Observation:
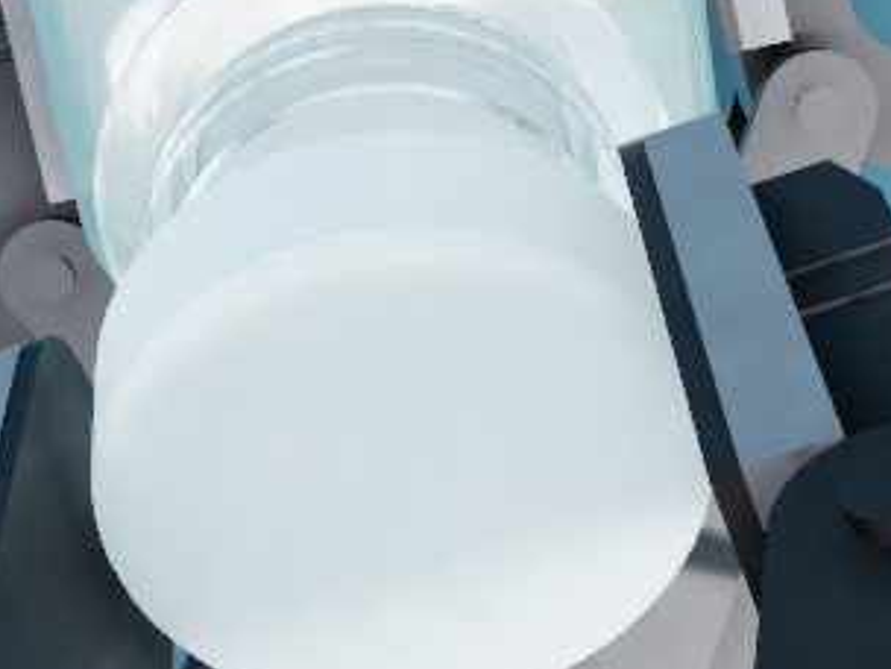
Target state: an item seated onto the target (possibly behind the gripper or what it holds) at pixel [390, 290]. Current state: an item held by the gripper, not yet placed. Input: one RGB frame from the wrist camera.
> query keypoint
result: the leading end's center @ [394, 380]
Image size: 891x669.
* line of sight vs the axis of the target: 30 degrees
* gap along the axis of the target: 11.4 mm
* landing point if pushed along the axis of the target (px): [389, 293]
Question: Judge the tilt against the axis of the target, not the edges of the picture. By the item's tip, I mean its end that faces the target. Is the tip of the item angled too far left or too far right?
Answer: Too far left
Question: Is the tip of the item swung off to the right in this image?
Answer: No.
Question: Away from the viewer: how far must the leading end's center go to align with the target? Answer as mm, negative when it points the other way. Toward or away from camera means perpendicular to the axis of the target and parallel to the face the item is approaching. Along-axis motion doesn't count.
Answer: -0.2
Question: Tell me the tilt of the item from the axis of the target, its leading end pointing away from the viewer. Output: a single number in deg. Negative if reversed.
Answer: -6
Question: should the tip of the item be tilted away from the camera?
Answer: yes
